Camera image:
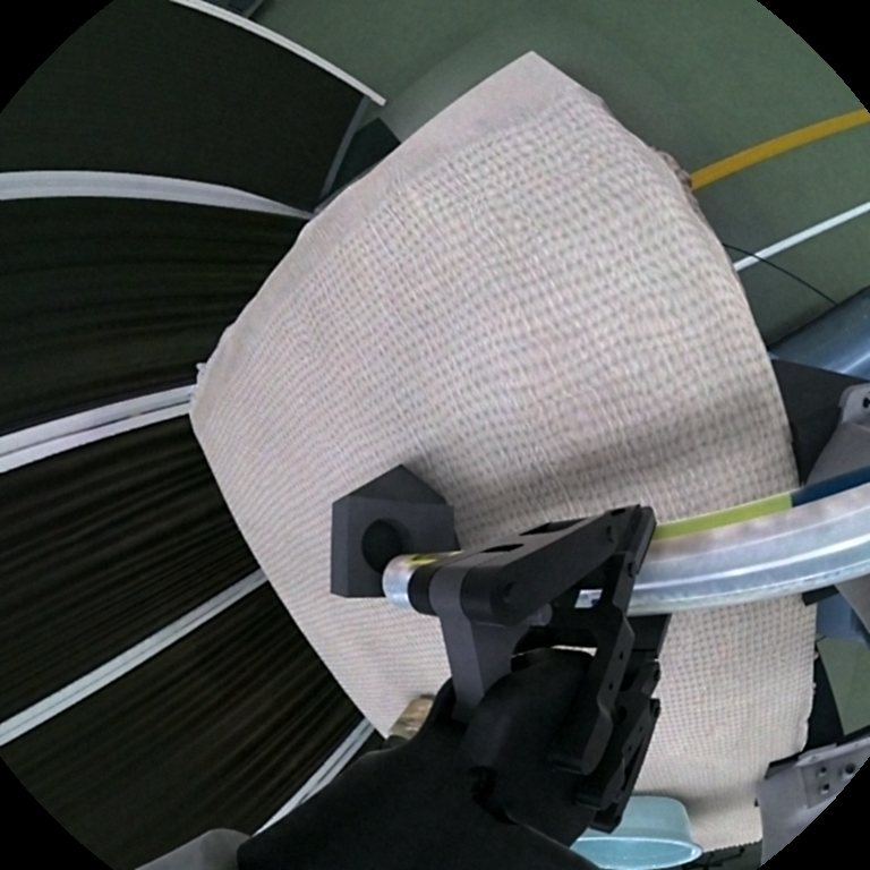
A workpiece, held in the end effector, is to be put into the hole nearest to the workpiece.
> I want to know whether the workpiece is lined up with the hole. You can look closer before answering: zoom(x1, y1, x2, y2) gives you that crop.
zoom(280, 470, 510, 700)
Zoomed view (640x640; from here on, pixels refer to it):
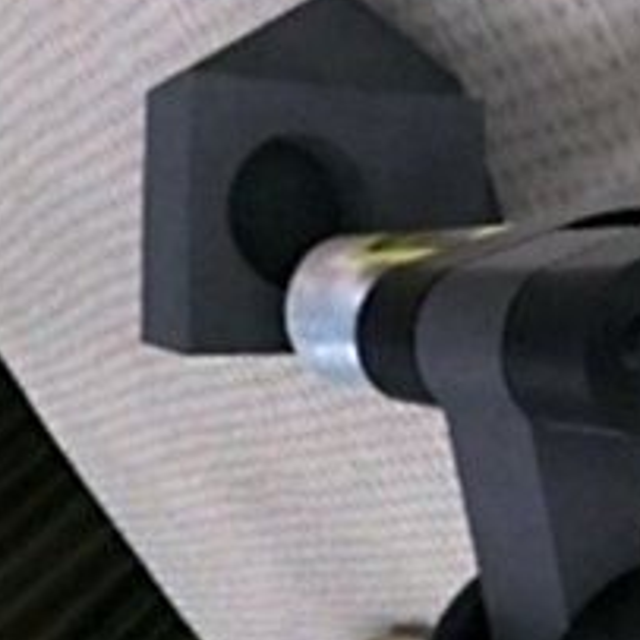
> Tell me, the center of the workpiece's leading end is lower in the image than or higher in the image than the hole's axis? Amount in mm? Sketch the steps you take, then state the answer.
Leading end at [345, 310], hole at [302, 211]
Gap along the axis ≈ 4.7 mm
Pushed straight in, it lands at [337, 309]
Its miss has a component of 98.2 px toward the bottom of the picture
Scale that way ≈ 3.89 px/mm
Offset = 98.2 / 3.89 = 25.2 mm
Answer: lower, 25.2 mm
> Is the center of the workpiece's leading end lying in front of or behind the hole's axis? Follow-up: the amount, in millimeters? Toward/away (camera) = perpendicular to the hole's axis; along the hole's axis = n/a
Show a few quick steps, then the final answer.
Leading end at [345, 310], hole at [302, 211]
Gap along the axis ≈ 4.7 mm
Pushed straight in, it lands at [337, 309]
Its miss has a component of 33.7 px away from the viewer
Scale that way ≈ 3.56 px/mm
Offset = 33.7 / 3.56 = 9.5 mm
Answer: behind, 9.5 mm
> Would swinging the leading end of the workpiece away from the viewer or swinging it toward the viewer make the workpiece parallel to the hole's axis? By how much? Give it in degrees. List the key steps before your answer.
Leading end at [345, 310]
10 mm back along its center line: [370, 311]
If it were straight, that would be at [364, 312]
The difference has a component of 6.6 px away from the viewer
At about 3.64 px/mm, that's 6.6 / 3.64 = 1.8 mm
Its back end leans asin(1.8 / 10) = 10° that way, so its leading end points toward the viewer
Answer: away, 10°
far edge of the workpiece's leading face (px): [402, 307]
